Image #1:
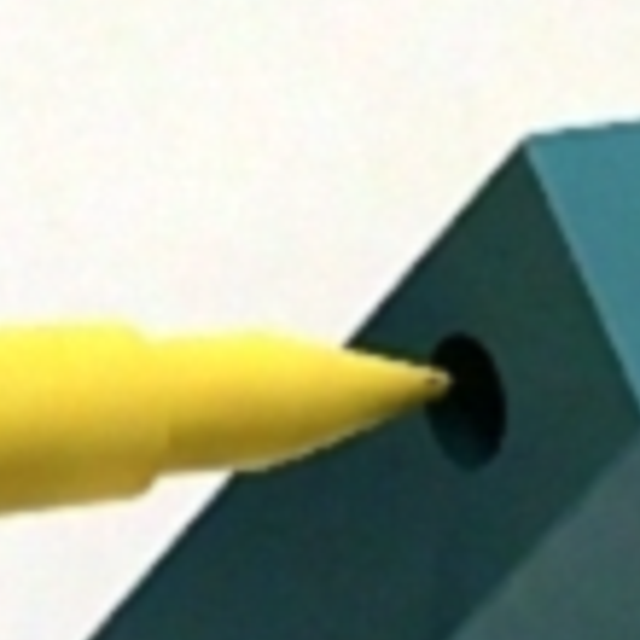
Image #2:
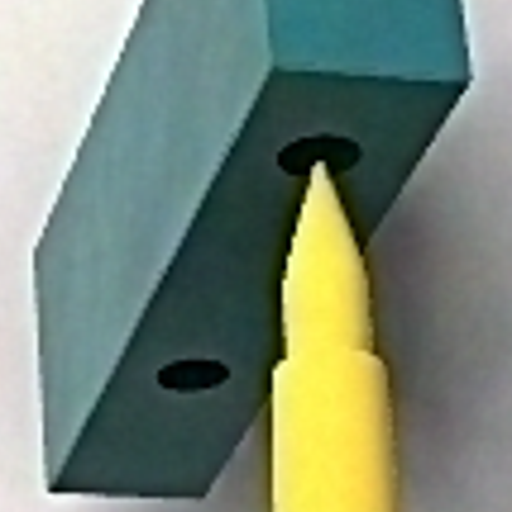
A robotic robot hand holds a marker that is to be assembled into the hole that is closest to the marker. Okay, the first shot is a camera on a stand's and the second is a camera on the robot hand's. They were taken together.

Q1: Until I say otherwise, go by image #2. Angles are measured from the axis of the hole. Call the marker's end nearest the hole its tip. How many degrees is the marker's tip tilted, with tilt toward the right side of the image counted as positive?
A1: 3°

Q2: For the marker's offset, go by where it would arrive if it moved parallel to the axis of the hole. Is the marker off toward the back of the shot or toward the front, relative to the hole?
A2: Toward the front
